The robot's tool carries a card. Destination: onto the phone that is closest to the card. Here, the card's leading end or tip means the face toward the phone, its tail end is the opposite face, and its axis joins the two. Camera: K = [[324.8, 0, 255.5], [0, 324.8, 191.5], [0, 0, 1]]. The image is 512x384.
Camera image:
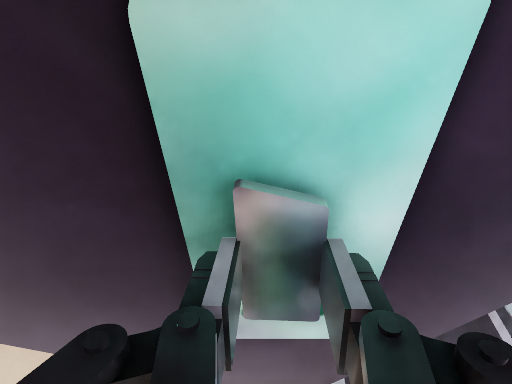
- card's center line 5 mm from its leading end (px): (281, 261)
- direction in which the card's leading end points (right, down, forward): [0.03, -0.47, 0.88]
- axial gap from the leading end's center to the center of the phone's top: 8.0 mm

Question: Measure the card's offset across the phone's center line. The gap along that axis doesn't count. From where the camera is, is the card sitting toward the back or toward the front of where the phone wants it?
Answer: front

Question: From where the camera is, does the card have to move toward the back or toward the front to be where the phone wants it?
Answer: back
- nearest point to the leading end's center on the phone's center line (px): (291, 257)
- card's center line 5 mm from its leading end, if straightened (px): (281, 263)
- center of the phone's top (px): (290, 240)
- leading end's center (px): (280, 252)
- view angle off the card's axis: 39°
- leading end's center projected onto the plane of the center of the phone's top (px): (279, 235)

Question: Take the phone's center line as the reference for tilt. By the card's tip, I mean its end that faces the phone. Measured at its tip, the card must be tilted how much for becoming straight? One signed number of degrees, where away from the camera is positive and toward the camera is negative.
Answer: -14°

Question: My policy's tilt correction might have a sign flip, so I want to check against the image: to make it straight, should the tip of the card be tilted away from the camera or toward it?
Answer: The tip should be tilted toward the camera.
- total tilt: 14°
